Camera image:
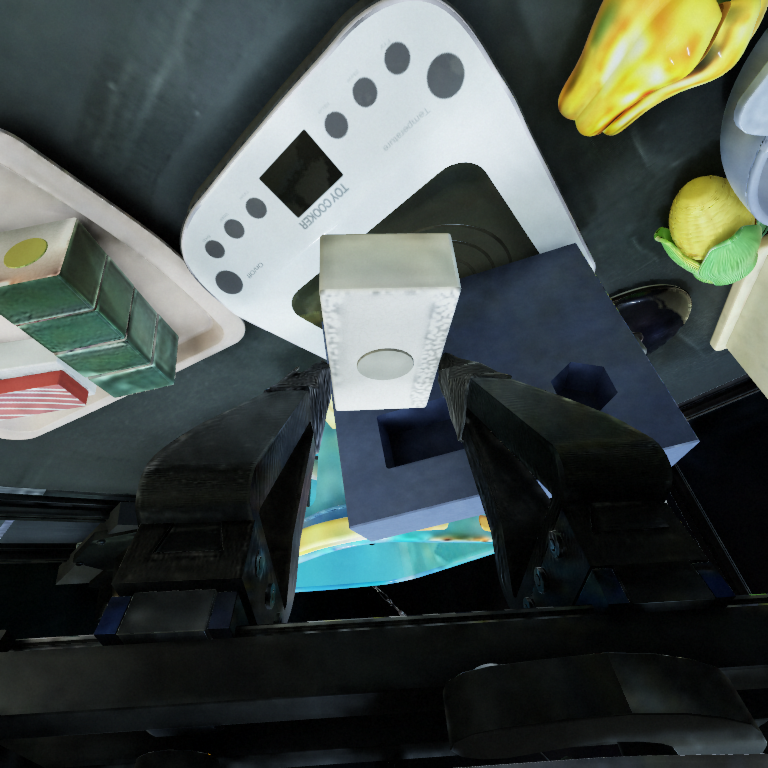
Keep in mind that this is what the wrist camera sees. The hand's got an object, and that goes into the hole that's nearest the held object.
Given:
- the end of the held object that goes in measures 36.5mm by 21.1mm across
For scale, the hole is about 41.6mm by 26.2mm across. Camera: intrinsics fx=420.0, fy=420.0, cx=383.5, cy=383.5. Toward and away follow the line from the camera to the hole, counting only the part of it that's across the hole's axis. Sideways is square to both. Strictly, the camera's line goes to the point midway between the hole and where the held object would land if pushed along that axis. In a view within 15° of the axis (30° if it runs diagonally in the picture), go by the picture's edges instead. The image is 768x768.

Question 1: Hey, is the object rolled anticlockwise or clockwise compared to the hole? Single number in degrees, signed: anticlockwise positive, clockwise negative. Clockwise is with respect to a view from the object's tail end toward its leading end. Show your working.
Across its leading end, its midline runs from (335, 388) to (423, 385)
Matched to the hole, that would run from (335, 393) to (422, 380)
So it's rolled about 7° clockwise
Answer: -7

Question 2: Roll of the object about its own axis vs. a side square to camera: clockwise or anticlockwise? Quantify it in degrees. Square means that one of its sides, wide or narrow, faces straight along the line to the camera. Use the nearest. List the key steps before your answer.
Across its leading end, its midline runs from (335, 388) to (423, 385)
Square to the camera, that would run from (335, 384) to (423, 390)
So it's rolled about 7° anticlockwise
Answer: anticlockwise, 7°

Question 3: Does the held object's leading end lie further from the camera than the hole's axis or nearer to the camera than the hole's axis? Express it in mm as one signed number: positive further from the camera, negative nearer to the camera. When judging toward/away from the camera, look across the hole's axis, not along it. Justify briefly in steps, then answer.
Leading end at (379, 387), hole at (426, 429)
Gap along the axis ≈ 24.6 mm
Pushed straight in, it lands at (392, 411)
Its miss has a component of 30.1 px further from the camera
Scale that way ≈ 2.0 px/mm
Offset = 30.1 / 2.0 = 15.0 mm
Answer: 15.0

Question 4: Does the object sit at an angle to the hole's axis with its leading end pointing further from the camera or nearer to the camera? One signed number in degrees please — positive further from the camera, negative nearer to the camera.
6

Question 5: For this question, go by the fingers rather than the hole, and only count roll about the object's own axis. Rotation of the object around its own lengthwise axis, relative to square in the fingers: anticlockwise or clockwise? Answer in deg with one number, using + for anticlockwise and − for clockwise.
1

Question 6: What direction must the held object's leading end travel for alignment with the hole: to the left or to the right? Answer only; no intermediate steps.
right

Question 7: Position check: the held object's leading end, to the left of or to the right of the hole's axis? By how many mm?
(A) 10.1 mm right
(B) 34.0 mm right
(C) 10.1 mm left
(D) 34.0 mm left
C

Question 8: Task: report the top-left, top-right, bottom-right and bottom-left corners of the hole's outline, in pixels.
(376, 416), (463, 391), (480, 444), (386, 469)

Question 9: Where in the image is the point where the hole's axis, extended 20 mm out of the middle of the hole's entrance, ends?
(418, 410)

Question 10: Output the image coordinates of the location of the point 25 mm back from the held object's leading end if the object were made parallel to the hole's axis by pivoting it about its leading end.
(362, 354)

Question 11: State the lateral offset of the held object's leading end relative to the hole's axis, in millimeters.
18.2 mm
